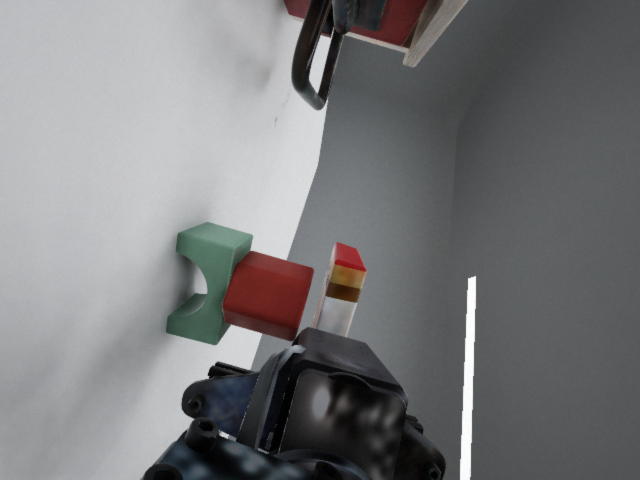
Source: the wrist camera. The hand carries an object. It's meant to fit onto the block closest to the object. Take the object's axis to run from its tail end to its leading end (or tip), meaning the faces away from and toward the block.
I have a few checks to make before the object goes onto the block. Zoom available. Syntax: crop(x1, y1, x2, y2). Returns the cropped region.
crop(180, 170, 440, 430)
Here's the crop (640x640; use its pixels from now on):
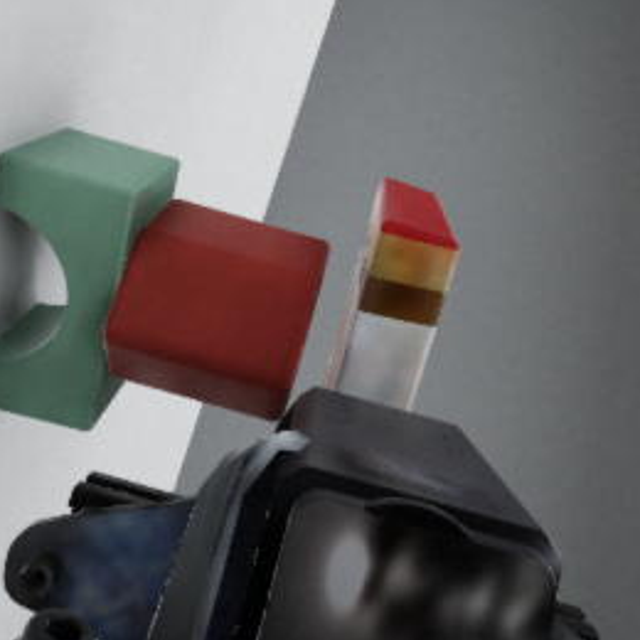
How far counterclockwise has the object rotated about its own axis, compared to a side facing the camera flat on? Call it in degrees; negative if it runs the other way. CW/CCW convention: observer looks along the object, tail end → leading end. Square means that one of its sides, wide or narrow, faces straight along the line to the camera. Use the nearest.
+26
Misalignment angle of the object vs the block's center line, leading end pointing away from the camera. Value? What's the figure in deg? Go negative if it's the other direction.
+1
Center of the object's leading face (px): (339, 338)
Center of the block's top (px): (307, 329)
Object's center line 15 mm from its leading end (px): (399, 355)
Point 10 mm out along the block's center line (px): (348, 340)
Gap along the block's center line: 8.2 mm
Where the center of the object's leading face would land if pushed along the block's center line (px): (307, 329)
